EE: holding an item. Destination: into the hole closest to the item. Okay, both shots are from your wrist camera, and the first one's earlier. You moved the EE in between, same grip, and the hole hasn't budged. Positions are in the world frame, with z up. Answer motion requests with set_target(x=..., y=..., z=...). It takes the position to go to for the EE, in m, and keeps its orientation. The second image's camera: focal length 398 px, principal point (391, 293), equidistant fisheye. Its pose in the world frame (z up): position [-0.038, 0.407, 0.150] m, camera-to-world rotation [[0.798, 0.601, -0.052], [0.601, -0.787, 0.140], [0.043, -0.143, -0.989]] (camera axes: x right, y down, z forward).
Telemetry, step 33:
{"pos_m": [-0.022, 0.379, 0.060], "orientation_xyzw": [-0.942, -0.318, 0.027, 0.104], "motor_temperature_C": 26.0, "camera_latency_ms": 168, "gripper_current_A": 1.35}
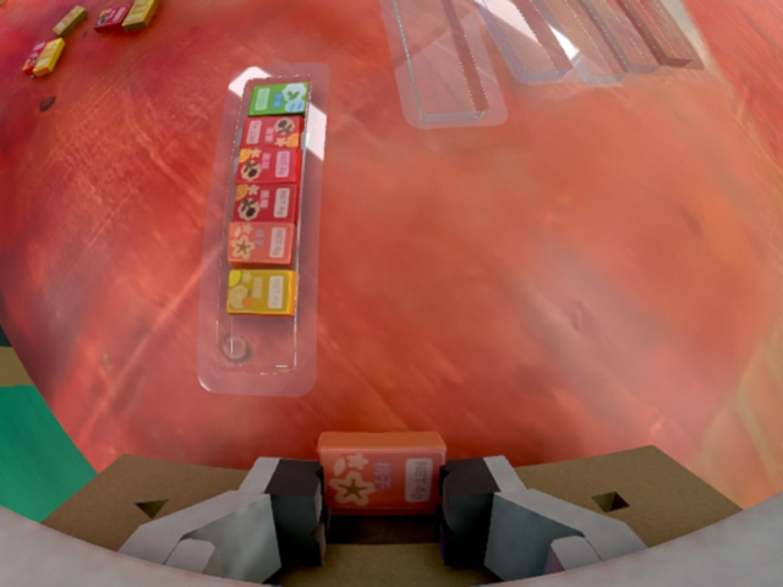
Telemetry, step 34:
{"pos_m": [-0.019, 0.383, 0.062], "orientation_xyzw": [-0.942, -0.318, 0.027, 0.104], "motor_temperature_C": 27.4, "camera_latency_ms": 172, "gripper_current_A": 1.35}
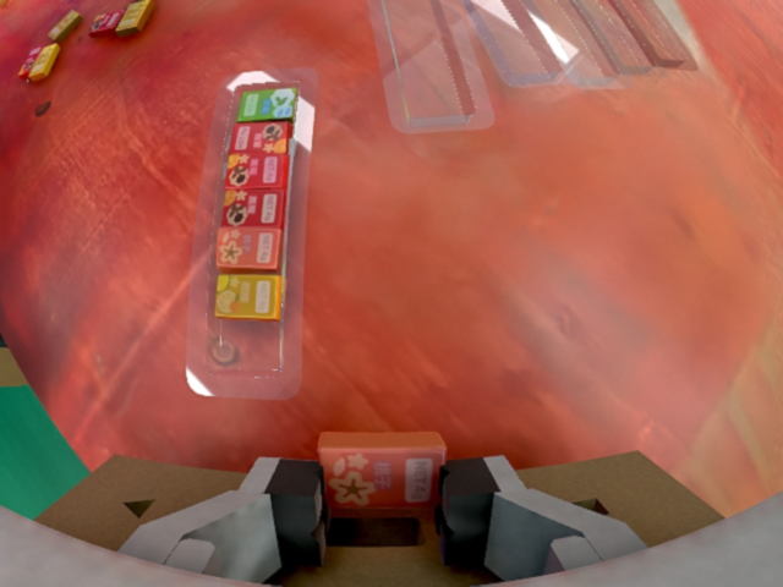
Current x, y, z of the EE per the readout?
[-0.019, 0.383, 0.062]
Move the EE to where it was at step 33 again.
set_target(x=-0.022, y=0.379, z=0.060)
